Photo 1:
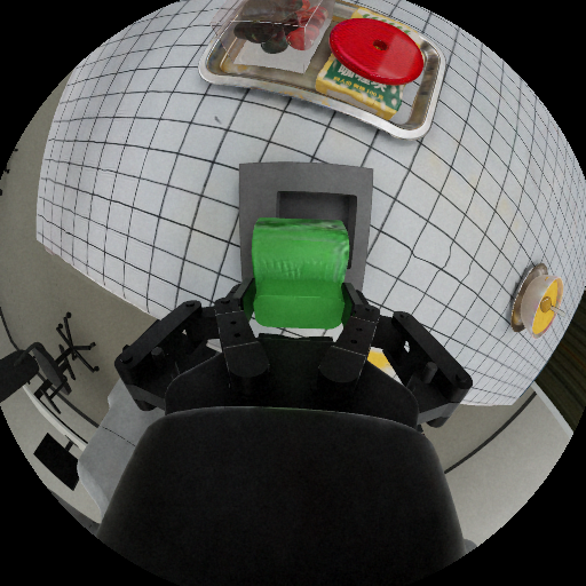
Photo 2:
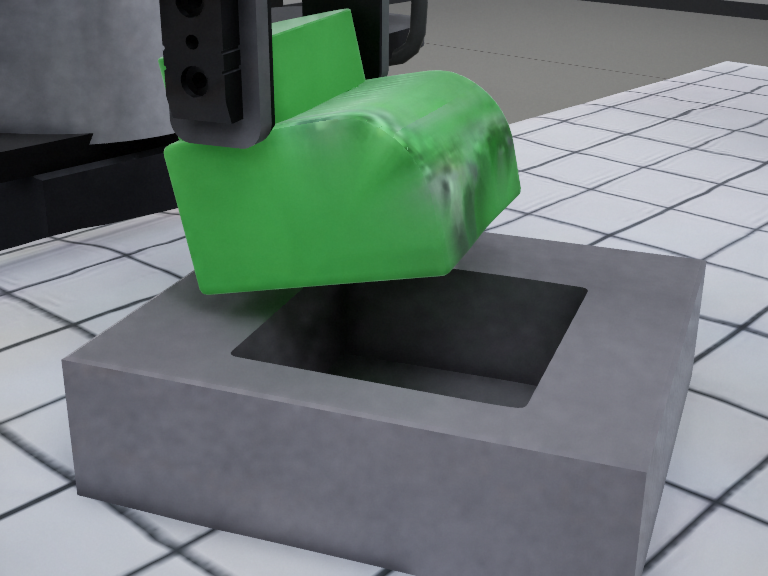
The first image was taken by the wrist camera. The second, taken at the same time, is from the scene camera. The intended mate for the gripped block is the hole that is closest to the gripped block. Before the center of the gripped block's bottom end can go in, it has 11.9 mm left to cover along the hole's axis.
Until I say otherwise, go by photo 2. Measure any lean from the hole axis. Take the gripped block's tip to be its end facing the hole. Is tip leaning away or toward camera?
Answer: toward
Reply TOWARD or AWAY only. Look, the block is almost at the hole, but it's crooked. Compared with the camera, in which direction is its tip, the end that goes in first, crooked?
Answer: TOWARD
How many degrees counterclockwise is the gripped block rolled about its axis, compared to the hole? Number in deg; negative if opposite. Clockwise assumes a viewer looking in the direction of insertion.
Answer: 0
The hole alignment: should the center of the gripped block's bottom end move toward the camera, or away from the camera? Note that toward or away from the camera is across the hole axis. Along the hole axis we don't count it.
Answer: toward
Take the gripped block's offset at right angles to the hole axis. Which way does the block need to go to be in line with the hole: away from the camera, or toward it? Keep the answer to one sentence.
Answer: It needs to go toward the camera.
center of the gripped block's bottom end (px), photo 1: (298, 254)
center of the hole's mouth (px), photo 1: (315, 231)
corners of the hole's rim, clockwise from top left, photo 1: (276, 191), (357, 195), (351, 270), (275, 267)
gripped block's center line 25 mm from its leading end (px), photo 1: (298, 269)
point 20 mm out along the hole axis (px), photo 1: (317, 234)
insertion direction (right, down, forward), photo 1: [0.03, -0.40, 0.92]
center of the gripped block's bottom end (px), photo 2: (368, 242)
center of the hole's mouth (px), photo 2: (419, 318)
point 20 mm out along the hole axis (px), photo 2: (421, 239)
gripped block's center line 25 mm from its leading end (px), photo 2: (347, 145)
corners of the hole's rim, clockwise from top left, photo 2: (222, 355), (343, 252), (589, 287), (524, 410)
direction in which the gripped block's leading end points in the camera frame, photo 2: [0.21, 0.93, 0.30]
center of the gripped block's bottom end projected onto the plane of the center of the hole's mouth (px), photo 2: (368, 286)
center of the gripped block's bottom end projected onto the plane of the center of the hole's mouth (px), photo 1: (298, 251)
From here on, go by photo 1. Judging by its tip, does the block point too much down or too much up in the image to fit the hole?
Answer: up
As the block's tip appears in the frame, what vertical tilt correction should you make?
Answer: Tip tilted down
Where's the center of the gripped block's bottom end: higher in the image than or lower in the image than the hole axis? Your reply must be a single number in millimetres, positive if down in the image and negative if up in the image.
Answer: 18.0
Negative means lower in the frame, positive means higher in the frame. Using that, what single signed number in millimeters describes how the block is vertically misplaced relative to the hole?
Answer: -18.0 mm
